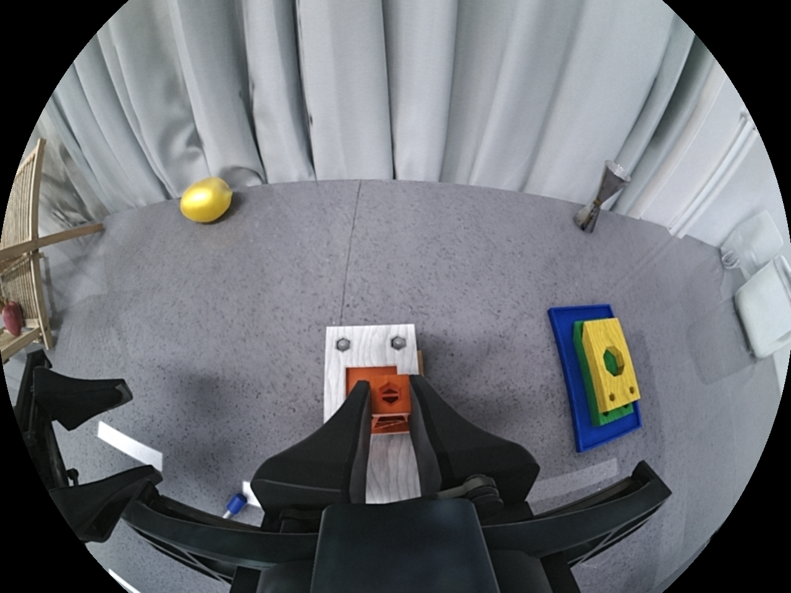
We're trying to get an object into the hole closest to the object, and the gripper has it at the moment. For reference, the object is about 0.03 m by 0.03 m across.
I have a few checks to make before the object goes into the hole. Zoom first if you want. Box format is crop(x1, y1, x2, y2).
crop(310, 300, 500, 490)
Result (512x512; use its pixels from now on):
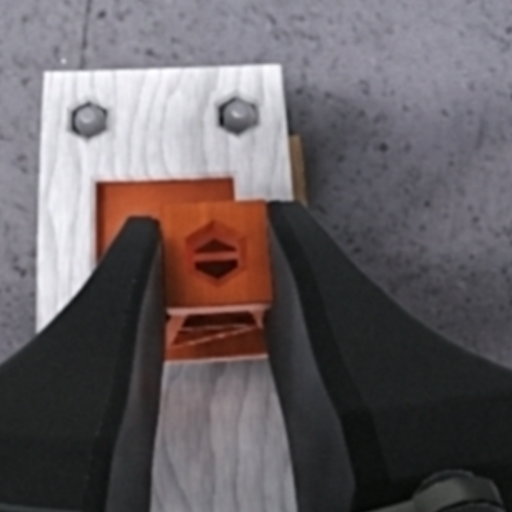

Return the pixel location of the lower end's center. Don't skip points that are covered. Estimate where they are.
[215, 290]

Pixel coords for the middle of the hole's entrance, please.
[166, 246]

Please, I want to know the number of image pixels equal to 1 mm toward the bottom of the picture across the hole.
4.5

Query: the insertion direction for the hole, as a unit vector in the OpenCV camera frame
[-0.03, 0.50, 0.87]

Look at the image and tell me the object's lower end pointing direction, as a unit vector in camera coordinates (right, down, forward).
[-0.02, 0.52, 0.85]

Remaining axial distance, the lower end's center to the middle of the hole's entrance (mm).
Hard to tell when looking along the axis: about 0 to 13 mm. A look from the side would help.

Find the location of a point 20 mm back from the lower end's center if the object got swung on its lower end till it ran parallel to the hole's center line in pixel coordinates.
[216, 278]

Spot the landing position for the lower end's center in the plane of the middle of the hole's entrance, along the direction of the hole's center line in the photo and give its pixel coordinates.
[215, 291]

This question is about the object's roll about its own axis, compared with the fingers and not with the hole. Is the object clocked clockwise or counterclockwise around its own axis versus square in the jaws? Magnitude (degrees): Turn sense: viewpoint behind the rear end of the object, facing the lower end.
1 deg counterclockwise

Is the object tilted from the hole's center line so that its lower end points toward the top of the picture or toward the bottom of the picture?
Down

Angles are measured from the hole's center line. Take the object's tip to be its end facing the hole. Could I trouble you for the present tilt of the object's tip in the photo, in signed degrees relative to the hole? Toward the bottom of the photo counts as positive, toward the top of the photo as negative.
+2°

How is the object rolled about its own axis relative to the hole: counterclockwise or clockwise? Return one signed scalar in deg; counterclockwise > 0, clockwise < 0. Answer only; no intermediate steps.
1

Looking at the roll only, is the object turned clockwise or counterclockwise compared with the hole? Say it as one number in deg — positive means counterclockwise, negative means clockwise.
1

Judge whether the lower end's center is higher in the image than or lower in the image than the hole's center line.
Lower

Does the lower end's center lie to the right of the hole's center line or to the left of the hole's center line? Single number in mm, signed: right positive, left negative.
10
